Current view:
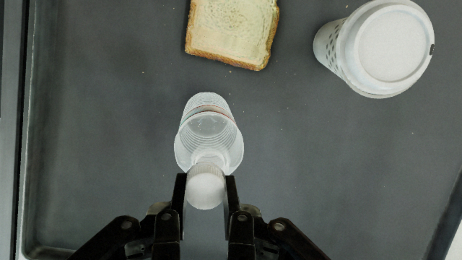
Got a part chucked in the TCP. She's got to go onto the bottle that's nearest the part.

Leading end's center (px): (205, 180)
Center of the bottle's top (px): (210, 168)
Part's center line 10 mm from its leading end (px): (205, 187)
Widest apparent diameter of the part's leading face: 41 px
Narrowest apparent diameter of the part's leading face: 37 px
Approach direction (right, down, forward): [-0.08, -0.26, 0.96]
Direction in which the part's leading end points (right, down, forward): [-0.09, -0.29, 0.95]
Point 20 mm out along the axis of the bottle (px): (210, 180)
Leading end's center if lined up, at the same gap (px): (210, 177)
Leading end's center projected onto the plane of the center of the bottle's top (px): (205, 171)

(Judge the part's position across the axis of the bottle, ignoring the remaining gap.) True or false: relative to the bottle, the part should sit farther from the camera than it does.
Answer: False

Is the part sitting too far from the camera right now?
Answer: Yes
